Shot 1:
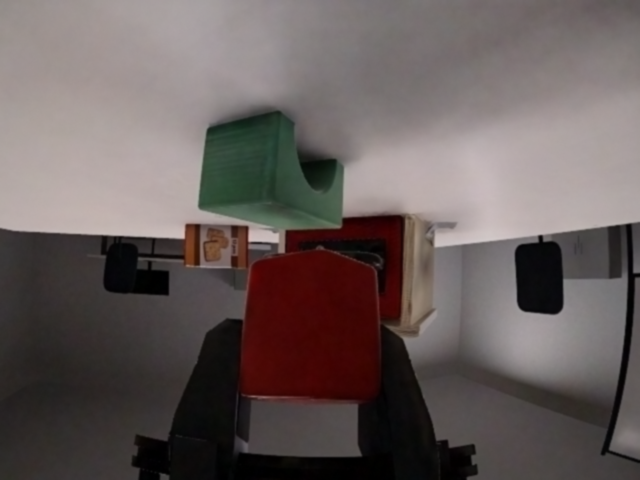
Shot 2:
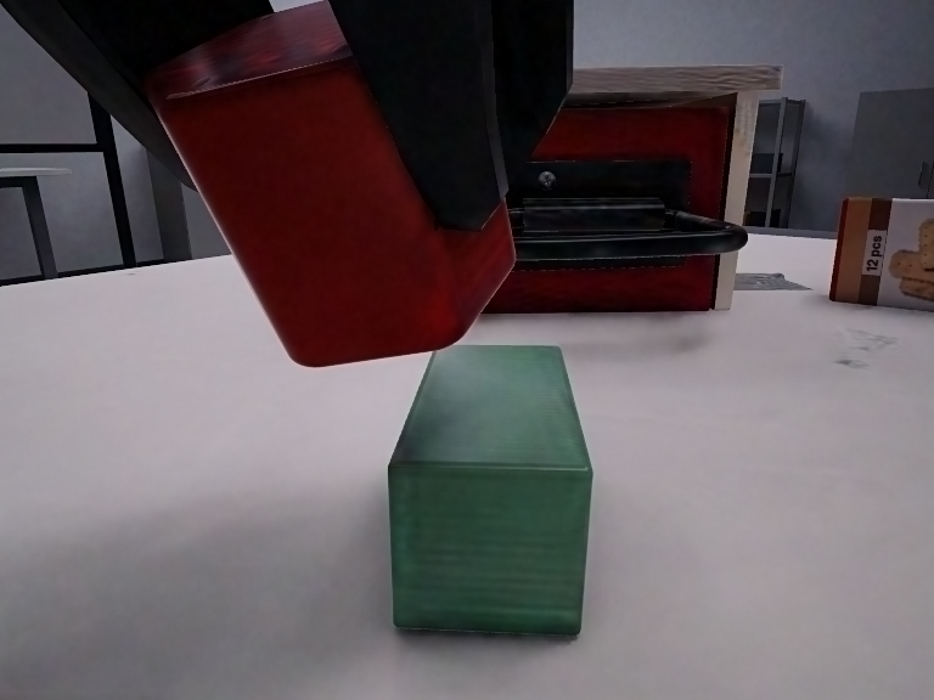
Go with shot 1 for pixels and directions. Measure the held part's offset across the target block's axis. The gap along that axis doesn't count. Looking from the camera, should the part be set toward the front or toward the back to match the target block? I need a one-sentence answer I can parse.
It should be set toward the back.

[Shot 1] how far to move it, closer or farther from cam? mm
farther, 15 mm

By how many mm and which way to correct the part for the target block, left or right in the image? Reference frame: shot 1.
12 mm left

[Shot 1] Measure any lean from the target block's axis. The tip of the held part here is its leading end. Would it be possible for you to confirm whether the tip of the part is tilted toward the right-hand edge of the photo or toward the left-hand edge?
It is tilted toward the right-hand edge.

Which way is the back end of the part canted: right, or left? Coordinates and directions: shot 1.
It's canted left.

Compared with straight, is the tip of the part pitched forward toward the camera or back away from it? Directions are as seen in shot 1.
The tip is pitched back away from the camera.

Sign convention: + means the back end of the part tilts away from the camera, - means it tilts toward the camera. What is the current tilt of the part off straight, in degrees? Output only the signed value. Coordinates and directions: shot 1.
-26
